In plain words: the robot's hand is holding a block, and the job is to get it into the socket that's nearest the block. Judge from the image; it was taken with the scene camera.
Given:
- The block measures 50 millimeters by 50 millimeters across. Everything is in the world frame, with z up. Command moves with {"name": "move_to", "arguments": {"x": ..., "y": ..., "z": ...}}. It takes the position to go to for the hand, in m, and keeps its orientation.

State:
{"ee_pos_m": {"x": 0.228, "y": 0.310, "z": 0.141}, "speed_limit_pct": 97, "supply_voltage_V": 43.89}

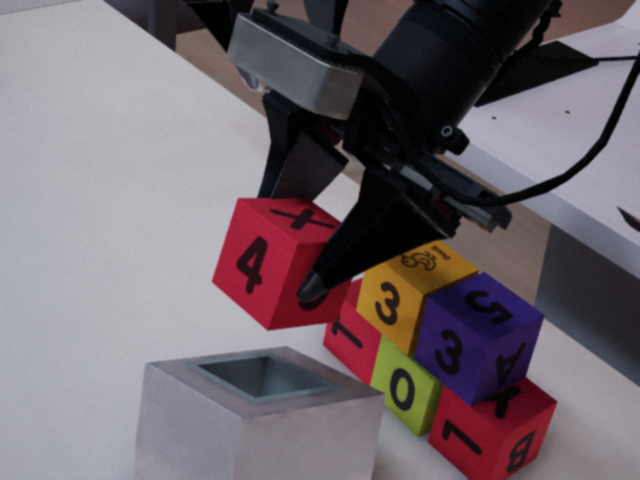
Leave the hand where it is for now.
{"name": "move_to", "arguments": {"x": 0.228, "y": 0.310, "z": 0.141}}

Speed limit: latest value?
97%
